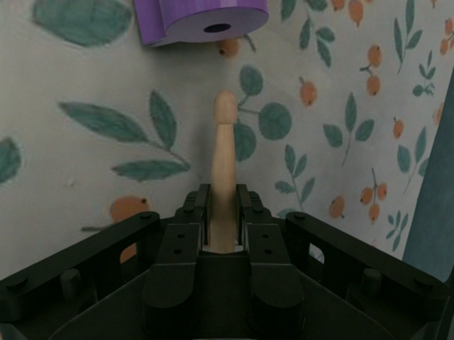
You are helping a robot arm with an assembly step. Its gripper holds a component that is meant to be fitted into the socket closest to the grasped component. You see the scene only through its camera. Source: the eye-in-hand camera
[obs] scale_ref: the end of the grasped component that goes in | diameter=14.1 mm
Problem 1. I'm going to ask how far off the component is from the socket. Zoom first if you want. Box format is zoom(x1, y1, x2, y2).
zoom(140, 0, 340, 200)
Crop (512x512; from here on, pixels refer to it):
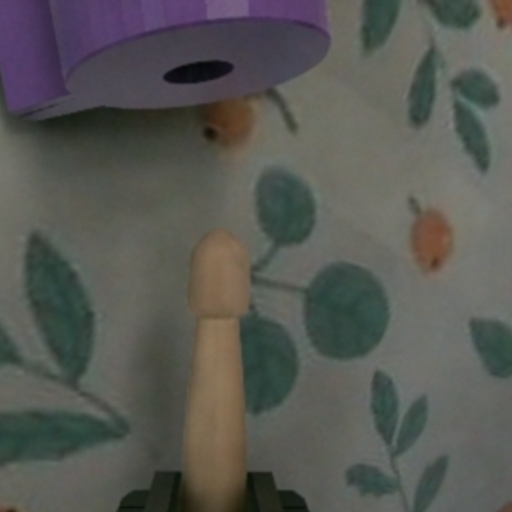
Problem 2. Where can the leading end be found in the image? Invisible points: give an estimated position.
(219, 228)
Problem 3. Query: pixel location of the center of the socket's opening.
(198, 72)
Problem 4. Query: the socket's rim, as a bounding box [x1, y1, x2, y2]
[163, 60, 234, 84]
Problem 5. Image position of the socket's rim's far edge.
(199, 82)
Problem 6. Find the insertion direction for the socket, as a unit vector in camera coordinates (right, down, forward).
[-0.14, -0.96, -0.26]
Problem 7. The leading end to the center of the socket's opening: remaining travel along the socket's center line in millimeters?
31.6 mm
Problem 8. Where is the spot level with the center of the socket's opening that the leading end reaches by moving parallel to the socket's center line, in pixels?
(197, 66)
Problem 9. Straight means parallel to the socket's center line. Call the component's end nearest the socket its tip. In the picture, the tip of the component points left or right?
right
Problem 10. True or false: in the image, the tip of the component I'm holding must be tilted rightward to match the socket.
False
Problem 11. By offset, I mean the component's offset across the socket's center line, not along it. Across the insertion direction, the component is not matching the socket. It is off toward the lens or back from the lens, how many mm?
Toward the lens, 4.8 mm.
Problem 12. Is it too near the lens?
Yes
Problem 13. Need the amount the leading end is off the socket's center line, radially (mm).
4.8 mm
